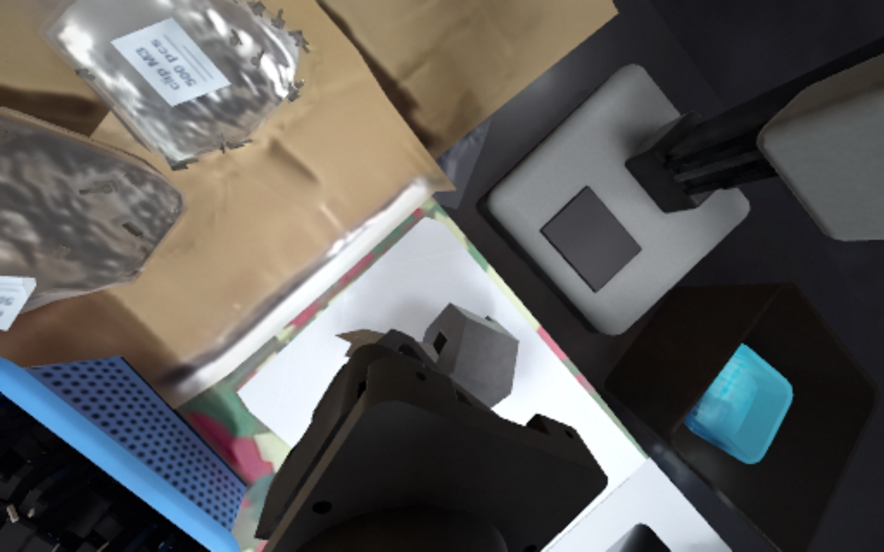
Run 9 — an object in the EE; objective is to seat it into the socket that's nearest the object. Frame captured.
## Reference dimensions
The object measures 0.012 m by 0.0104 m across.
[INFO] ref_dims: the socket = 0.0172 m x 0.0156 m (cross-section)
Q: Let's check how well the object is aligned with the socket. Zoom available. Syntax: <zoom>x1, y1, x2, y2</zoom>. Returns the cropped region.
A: <zoom>340, 280, 520, 460</zoom>
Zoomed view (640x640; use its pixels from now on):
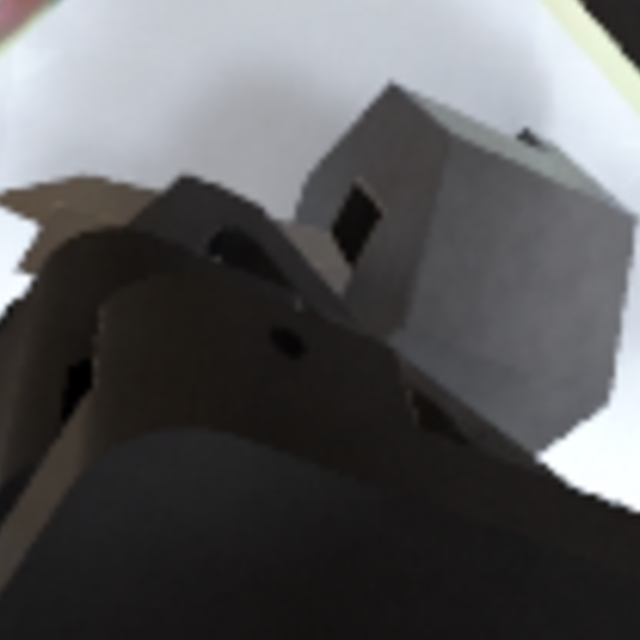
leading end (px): [323, 279]
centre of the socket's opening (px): [345, 239]
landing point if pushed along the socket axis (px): [335, 284]

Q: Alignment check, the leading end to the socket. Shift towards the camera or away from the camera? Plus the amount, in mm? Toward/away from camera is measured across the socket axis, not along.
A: Can't tell exactly from this view: somewhere between 6.0 mm towards and 5.0 mm away. A closer look or another angle would help.
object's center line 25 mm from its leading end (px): [194, 252]

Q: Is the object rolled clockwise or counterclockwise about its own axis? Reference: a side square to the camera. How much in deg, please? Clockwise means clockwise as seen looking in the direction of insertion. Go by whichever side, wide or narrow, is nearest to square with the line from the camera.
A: Unclear from this view: probably between 47° clockwise and 8° clockwise. A closer look or another angle would help.

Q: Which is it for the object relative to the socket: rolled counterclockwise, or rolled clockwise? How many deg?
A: Can't tell exactly from this view: probably between 33° clockwise and 5° counterclockwise. I'd look again from closer, or from another side.

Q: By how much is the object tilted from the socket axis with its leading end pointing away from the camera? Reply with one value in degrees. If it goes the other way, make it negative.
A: 13

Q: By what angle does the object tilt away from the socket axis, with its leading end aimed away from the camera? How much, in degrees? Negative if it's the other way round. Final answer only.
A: 13
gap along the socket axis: 2.5 mm

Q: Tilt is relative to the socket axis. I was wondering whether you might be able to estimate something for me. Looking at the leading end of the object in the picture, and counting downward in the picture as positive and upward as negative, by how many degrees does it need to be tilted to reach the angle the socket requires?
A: +7°

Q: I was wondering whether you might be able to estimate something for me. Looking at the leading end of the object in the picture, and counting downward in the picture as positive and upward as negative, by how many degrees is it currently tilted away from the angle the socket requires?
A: -7°

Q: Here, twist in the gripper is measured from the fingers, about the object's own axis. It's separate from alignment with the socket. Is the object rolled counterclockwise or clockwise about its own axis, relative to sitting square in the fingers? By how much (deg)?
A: Hard to tell from this view: somewhere between 23° clockwise and 16° counterclockwise. A closer look or another angle would help.

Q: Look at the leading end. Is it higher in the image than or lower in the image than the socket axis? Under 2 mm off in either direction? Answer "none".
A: lower

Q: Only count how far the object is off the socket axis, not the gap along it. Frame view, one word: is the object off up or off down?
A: down
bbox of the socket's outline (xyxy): [311, 179, 382, 305]
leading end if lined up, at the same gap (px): [333, 235]
